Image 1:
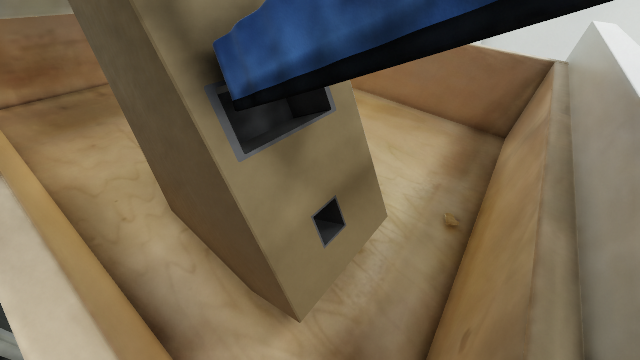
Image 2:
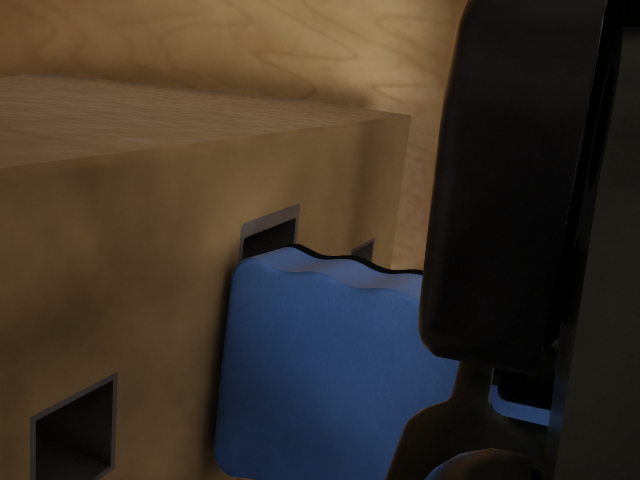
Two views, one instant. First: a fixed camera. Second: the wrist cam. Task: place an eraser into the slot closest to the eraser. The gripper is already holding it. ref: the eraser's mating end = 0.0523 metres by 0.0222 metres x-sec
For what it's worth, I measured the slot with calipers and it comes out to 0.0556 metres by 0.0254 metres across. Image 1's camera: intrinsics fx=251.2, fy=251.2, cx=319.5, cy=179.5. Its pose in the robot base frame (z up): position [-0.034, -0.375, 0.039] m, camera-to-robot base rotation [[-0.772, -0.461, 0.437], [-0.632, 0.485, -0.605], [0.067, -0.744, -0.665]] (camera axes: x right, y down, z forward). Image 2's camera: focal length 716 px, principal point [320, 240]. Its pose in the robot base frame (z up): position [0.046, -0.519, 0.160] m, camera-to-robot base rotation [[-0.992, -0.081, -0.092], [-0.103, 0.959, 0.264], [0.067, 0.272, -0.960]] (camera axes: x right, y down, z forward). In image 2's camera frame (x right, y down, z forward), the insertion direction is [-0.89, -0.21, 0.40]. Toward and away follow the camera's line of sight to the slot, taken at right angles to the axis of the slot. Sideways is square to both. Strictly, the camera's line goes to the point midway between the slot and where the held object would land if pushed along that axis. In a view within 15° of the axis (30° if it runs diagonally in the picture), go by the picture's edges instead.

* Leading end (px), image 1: [275, 71]
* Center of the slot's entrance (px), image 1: [283, 101]
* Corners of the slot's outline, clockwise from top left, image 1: [213, 88], [315, 58], [331, 109], [244, 154]
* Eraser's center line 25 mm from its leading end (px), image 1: [318, 52]
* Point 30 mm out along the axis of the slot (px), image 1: [335, 84]
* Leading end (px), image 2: [244, 351]
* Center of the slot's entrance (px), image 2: [262, 332]
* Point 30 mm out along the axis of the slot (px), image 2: [371, 364]
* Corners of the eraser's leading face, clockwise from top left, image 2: [229, 260], [277, 247], [256, 428], [208, 462]
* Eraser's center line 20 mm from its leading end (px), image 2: [320, 373]
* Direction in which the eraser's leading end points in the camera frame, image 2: [-0.90, -0.19, 0.39]
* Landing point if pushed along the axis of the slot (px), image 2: [236, 349]
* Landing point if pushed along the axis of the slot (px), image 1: [272, 72]

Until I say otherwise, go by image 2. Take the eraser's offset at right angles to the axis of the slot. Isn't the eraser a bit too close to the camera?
Yes

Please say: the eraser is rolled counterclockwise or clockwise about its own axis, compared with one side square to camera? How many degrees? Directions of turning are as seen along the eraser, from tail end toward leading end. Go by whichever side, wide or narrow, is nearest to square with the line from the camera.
23 degrees counterclockwise

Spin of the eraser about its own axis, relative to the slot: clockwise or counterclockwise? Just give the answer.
Clockwise

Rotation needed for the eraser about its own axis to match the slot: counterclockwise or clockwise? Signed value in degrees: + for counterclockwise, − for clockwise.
5

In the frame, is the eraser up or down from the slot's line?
It's down from the line in the frame.

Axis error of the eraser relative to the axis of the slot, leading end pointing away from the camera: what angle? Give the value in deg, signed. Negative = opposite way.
-1

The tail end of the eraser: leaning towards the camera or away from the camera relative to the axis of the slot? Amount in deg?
1 degree away

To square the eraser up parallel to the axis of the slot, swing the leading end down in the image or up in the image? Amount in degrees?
1 degree up
